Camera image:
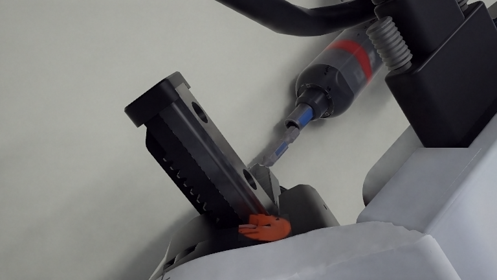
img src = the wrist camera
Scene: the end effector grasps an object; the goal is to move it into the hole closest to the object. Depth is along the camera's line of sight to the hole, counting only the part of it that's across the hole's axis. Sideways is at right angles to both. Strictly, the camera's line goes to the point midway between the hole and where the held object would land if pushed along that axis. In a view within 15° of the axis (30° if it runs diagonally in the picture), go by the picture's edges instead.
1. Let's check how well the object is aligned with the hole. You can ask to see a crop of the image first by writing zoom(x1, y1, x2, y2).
zoom(240, 90, 340, 190)
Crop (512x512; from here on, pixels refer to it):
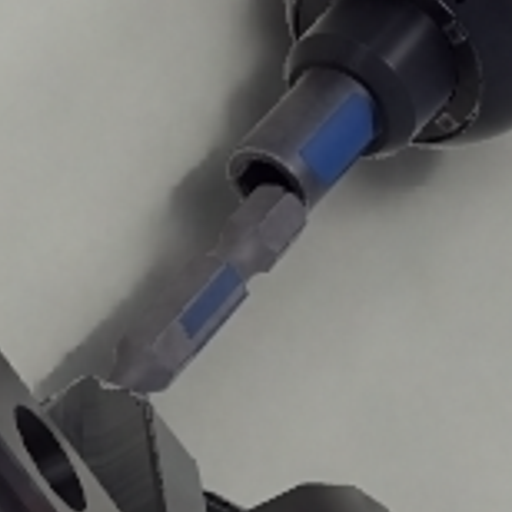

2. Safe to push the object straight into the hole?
No. Move the object 2.6 mm left and 1.7 mm farther from the camera. Then guide it straight in.

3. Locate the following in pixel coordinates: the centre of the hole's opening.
[266, 188]

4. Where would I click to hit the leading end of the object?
[283, 205]

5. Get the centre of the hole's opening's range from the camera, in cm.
20.5 cm

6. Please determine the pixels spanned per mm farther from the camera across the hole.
5.8

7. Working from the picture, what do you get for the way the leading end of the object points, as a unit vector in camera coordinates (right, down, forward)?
[0.60, -0.61, 0.52]

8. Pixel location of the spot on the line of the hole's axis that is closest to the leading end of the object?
[258, 196]
